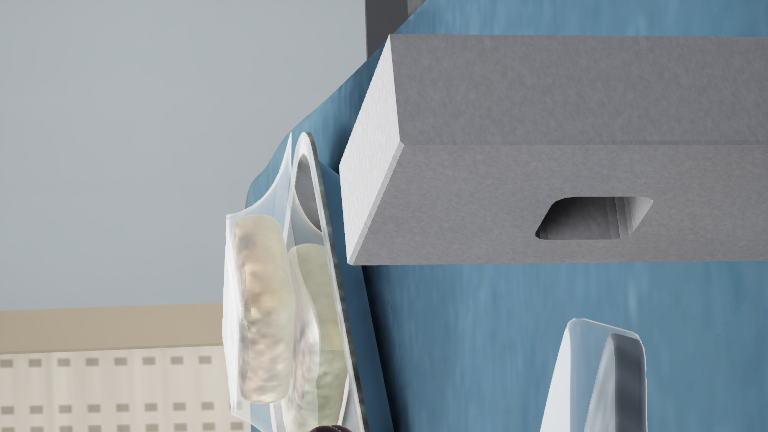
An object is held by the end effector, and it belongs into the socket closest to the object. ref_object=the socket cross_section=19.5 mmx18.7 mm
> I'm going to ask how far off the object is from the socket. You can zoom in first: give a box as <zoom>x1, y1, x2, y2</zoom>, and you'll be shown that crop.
<zoom>388, 52, 768, 432</zoom>
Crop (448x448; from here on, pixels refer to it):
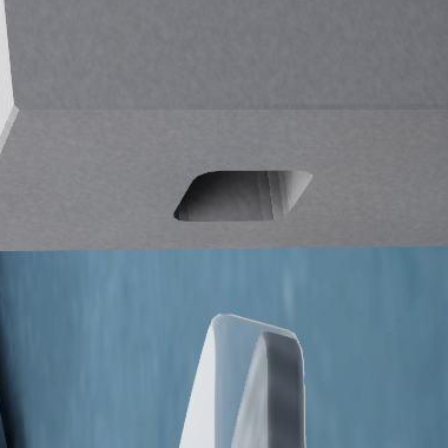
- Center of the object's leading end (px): (255, 320)
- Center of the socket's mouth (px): (241, 196)
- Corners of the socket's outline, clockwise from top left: (198, 170), (317, 170), (283, 220), (168, 221)
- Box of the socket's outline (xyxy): [168, 170, 317, 221]
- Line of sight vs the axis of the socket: 67°
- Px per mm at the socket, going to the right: 6.5
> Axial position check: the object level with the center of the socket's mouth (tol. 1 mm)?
No
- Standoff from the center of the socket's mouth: 20.4 mm
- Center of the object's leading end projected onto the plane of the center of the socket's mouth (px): (239, 196)
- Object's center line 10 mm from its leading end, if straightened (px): (263, 382)
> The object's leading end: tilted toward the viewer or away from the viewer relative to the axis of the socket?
Away
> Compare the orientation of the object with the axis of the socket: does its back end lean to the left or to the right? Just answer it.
Left
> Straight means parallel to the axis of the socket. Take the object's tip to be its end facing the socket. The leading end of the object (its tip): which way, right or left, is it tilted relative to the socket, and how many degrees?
Right, 13°
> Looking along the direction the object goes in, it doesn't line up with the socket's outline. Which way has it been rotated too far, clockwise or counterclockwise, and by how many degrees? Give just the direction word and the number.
clockwise 6
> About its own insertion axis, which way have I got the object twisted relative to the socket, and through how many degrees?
Clockwise, through 6 degrees.
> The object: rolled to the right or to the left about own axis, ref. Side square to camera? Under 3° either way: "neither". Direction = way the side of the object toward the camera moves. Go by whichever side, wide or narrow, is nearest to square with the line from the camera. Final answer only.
Right
